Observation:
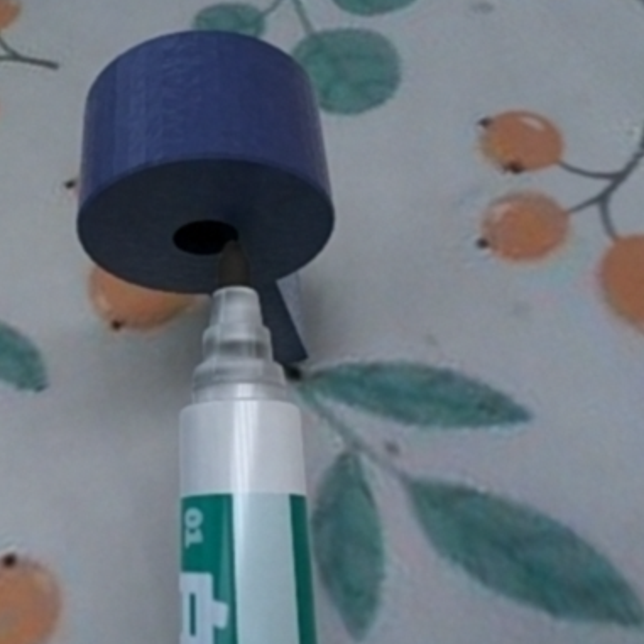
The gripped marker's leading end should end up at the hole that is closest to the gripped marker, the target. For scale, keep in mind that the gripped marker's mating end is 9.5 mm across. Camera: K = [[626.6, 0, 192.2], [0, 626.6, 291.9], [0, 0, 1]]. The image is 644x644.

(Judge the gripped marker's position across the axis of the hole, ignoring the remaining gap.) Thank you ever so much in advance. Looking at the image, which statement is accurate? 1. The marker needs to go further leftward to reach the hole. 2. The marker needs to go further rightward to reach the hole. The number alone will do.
1

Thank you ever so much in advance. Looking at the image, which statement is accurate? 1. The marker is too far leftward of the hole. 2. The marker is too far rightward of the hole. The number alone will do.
2

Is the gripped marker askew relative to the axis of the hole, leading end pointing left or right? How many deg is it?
Right, 1°

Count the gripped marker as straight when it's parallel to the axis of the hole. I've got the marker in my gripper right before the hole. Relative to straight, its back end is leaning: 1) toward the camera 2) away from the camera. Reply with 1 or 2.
2

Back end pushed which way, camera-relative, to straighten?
Toward the camera.
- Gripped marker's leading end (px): [232, 243]
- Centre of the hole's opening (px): [205, 238]
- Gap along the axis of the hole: 1 mm
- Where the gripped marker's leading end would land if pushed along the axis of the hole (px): [232, 237]
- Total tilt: 4°
